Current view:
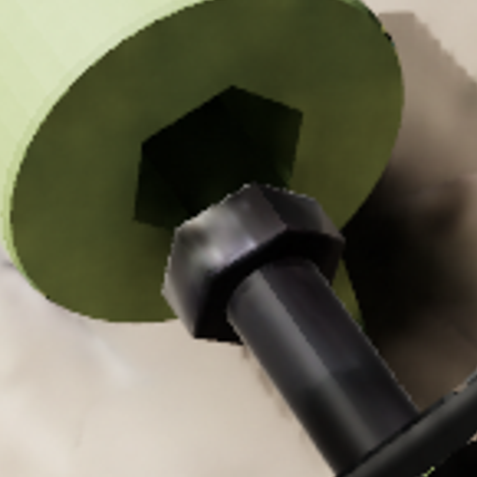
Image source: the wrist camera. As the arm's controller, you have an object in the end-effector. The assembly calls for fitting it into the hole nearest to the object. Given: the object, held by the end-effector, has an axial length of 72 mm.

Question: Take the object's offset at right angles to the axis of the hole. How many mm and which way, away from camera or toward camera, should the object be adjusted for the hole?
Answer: 3.6 mm toward the camera.
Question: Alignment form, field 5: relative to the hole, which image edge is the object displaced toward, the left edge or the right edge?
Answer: Left edge
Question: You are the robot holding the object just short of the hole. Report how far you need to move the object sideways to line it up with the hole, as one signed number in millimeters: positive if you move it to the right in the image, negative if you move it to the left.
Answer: +2.3 mm
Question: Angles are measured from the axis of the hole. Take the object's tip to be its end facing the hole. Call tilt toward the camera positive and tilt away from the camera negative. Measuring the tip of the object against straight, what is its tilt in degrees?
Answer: +3.9°
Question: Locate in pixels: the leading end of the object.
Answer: (236, 241)
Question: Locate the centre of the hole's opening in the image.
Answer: (219, 165)
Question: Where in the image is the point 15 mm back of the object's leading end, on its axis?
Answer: (337, 386)
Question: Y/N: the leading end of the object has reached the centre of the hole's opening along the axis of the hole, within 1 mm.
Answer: no
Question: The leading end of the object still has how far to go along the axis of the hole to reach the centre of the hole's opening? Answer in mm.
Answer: 3.8 mm
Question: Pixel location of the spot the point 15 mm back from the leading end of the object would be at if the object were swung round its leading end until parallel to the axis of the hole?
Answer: (337, 377)
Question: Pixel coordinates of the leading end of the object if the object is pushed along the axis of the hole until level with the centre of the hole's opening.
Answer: (212, 208)
